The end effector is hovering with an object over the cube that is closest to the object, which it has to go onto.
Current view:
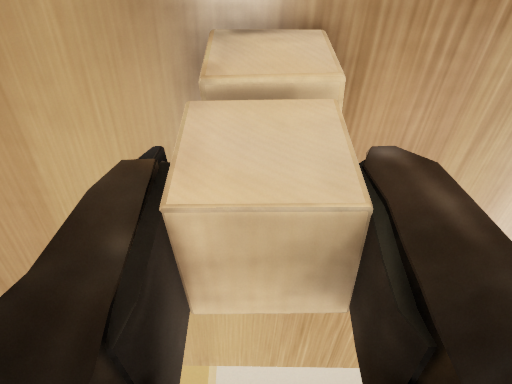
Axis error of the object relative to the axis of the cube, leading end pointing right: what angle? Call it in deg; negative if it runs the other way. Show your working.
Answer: Leading end at [264, 158]
20 mm back along its center line: [265, 224]
If it were straight, that would be at [267, 223]
The difference has a component of 1.6 px left
At about 5.43 px/mm, that's 1.6 / 5.43 = 0.3 mm
Its back end leans asin(0.3 / 20) = 1° that way, so its leading end points right
So: +1

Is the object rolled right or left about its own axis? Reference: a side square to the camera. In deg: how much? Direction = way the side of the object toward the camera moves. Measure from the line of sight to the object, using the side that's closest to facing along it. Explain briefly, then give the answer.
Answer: Across its leading end, its midline runs from [196, 160] to [334, 156]
Square to the camera, that would run from [196, 160] to [334, 157]
So it's rolled about 1° left
So: left, 1°

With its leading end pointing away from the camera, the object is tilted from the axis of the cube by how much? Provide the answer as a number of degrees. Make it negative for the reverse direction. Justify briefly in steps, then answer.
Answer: Leading end at [264, 158]
20 mm back along its center line: [265, 224]
If it were straight, that would be at [267, 223]
The difference has a component of 0.8 px farther from the camera
At about 3.75 px/mm, that's 0.8 / 3.75 = 0.2 mm
Its back end leans asin(0.2 / 20) = 1° that way, so its leading end points closer to the camera
So: -1

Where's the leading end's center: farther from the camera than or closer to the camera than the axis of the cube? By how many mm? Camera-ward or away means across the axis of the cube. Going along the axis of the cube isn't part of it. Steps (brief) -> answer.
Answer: Leading end at [264, 158], cube at [272, 136]
Gap along the axis ≈ 5.7 mm
Pushed straight on, it lands at [264, 144]
Its miss has a component of 6.6 px farther from the camera
Scale that way ≈ 3.59 px/mm
Offset = 6.6 / 3.59 = 1.8 mm
So: farther, 1.8 mm

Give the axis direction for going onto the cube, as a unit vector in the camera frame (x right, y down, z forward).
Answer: [-0.01, -0.66, 0.75]

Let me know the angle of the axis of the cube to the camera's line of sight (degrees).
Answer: 33°

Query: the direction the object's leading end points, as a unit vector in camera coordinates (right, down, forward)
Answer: [0.01, -0.67, 0.74]

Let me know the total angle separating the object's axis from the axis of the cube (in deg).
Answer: 1°
